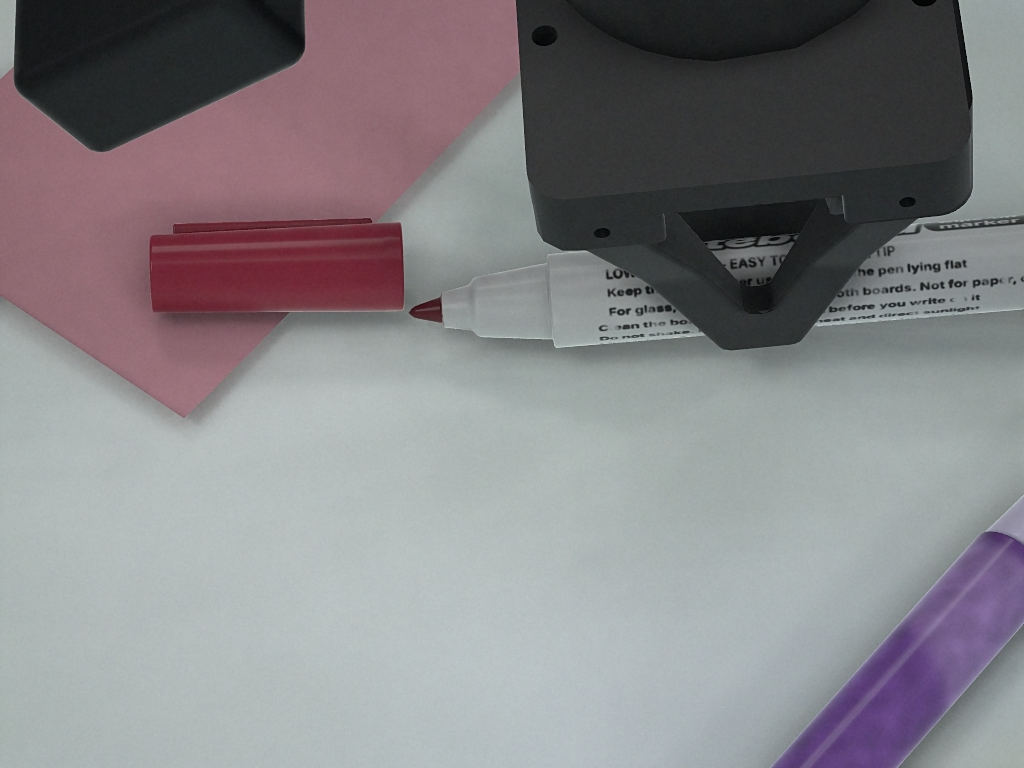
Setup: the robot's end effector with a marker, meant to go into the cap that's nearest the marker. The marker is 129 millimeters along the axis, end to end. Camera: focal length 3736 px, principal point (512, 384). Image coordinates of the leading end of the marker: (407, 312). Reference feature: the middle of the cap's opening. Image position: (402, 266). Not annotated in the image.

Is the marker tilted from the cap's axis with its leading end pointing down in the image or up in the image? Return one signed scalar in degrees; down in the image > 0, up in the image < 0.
+3
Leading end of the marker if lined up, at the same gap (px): (406, 266)
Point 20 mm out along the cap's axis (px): (516, 263)
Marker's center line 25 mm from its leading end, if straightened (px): (550, 308)

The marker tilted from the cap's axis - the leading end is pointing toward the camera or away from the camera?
Away
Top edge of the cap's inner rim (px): (401, 227)
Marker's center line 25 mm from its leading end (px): (550, 301)
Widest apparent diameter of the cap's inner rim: 78 px
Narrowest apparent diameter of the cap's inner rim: 2 px
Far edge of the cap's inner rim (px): (401, 266)
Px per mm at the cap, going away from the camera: 0.1

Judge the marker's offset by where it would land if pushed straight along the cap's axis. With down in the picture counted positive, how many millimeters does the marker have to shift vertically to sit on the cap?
-8.2 mm

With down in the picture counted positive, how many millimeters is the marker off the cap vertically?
8.2 mm
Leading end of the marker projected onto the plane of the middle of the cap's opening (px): (404, 313)
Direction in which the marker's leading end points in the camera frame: [-1.00, 0.08, 0.04]

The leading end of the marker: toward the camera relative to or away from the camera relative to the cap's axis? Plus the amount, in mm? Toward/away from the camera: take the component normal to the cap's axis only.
Hard to tell from this view: probably between 9.0 mm toward and 21.0 mm away. A closer look or another angle would help.

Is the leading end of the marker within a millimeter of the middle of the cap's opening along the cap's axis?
Yes
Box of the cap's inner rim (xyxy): [400, 227, 403, 305]
